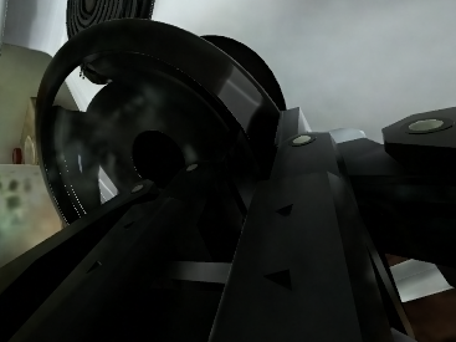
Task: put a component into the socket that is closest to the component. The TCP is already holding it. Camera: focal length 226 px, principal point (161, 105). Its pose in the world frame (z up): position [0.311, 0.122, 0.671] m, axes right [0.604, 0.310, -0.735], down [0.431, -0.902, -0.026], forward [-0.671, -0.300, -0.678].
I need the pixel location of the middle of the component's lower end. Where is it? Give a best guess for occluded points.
(157, 159)

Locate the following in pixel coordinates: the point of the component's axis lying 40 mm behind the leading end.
(123, 186)

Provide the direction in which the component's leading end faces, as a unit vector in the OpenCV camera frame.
[0.51, -0.22, 0.83]

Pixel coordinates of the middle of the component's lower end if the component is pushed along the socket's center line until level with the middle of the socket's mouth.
(208, 150)

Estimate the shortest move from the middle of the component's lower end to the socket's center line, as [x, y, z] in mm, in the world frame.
[-27.3, 13.1, 0.0]

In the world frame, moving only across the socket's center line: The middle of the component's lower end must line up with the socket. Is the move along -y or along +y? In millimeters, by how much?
+y, 13 mm

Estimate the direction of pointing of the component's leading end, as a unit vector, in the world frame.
[-0.35, 0.10, -0.93]

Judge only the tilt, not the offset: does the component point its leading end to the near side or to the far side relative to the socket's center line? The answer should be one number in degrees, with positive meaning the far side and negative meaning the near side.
13

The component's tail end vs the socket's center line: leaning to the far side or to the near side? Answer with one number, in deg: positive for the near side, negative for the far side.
13

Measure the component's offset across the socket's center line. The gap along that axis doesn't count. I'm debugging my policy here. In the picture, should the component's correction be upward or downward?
Upward

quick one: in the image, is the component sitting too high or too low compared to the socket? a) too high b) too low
b

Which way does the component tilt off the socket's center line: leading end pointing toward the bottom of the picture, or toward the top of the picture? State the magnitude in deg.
up, 17 degrees

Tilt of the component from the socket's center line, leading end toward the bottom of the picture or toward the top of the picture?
up

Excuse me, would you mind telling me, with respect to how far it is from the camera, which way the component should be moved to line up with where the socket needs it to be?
Farther from the camera

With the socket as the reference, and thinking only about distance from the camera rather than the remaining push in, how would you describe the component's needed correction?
Further from the camera
